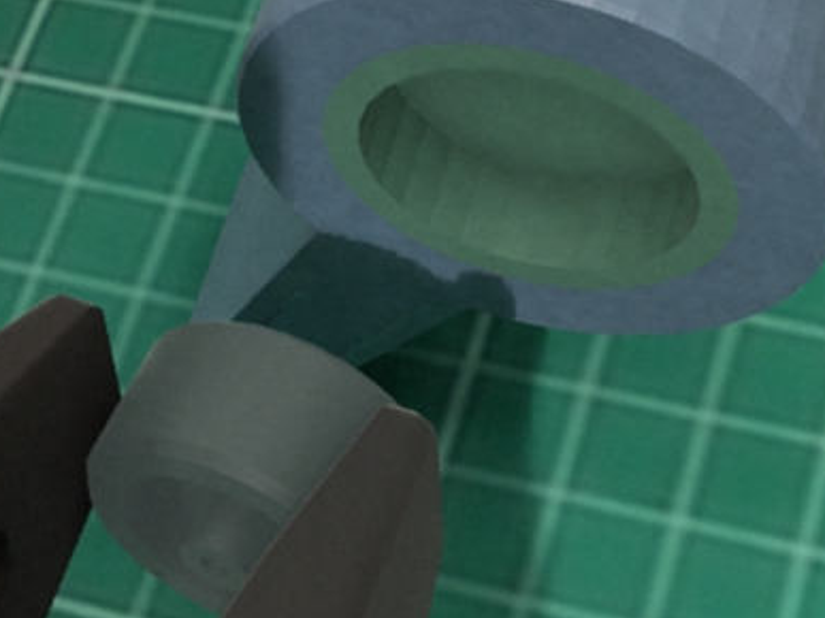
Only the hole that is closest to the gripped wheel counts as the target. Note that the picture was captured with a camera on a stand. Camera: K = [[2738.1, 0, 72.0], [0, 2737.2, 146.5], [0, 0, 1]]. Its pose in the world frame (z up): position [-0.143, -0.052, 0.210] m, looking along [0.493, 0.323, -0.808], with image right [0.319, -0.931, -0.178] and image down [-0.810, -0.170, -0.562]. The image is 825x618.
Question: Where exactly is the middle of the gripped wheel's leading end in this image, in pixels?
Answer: (294, 416)
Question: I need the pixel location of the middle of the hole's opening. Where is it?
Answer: (526, 172)
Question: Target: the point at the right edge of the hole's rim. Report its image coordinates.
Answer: (696, 224)
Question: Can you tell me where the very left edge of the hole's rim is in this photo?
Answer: (359, 122)
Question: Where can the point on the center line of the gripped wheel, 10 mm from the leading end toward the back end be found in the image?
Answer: (230, 536)
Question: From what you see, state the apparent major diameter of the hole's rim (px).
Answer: 350 px
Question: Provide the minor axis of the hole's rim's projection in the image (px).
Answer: 184 px
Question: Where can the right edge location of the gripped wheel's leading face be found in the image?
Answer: (440, 485)
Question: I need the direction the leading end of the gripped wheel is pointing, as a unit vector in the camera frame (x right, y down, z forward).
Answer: [0.46, -0.73, 0.51]
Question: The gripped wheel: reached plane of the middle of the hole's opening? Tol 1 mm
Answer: No
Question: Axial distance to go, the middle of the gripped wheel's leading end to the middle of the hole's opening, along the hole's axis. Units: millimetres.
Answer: 21.1 mm
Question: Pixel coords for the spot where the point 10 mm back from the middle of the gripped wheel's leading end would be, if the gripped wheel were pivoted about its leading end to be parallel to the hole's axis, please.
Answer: (251, 548)
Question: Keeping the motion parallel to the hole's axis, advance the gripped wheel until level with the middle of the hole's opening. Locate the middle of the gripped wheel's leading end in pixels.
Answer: (378, 160)
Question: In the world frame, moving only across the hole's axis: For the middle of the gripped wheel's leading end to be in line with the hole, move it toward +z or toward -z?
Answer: +z
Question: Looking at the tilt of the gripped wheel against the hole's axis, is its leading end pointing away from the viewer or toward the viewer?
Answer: Away
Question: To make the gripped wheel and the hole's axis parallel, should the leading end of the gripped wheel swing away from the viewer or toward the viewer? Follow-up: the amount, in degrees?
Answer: Toward, 3°
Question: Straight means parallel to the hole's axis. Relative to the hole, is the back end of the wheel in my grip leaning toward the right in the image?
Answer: No
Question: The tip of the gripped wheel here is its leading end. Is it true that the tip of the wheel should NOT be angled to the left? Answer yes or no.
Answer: no
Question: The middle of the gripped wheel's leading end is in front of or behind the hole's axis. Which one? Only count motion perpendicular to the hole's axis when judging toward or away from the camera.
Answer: Behind
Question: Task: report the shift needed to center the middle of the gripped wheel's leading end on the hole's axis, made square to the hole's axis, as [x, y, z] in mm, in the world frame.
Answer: [0.0, -10.7, 1.7]
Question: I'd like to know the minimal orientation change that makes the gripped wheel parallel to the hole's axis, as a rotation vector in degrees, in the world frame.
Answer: [0, -5, 8]
